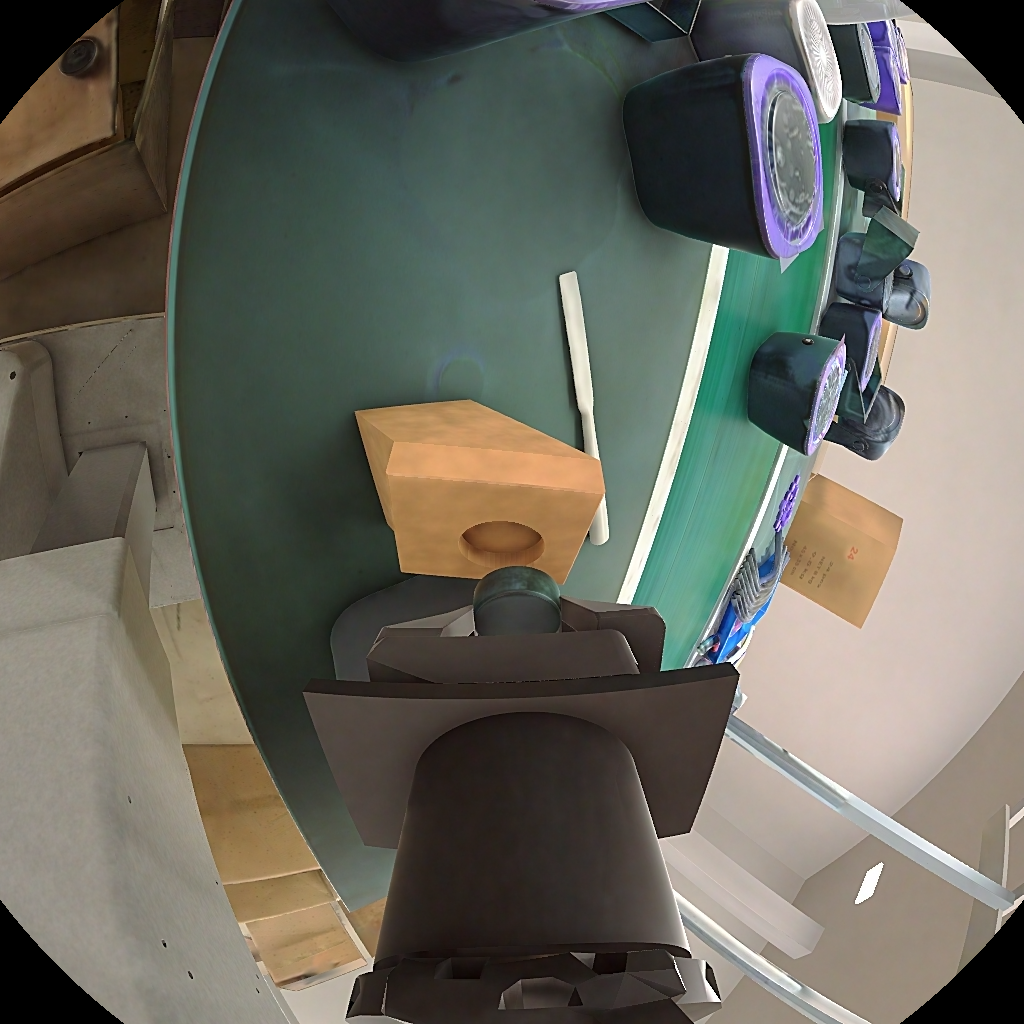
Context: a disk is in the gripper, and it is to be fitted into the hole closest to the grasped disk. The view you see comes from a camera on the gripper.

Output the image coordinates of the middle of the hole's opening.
[501, 546]

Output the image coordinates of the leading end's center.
[516, 596]

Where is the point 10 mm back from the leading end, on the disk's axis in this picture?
[517, 613]

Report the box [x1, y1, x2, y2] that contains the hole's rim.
[458, 521, 544, 568]

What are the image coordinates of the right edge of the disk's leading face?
[559, 596]

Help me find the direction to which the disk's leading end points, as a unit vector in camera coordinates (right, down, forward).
[-0.01, -0.58, 0.81]

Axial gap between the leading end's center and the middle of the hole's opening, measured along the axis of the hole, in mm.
23.0 mm

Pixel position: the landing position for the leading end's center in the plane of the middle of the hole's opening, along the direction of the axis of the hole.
[517, 553]

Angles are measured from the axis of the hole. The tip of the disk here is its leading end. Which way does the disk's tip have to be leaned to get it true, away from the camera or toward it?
Toward

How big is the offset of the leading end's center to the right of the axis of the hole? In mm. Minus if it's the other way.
7.4

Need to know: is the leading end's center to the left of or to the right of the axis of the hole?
right

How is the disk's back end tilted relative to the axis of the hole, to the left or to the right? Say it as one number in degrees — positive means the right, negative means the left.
1

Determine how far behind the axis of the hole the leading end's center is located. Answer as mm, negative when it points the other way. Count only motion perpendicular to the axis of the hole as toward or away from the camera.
5.5

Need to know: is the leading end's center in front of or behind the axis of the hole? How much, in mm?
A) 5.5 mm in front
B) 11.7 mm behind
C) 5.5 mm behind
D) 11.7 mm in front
C
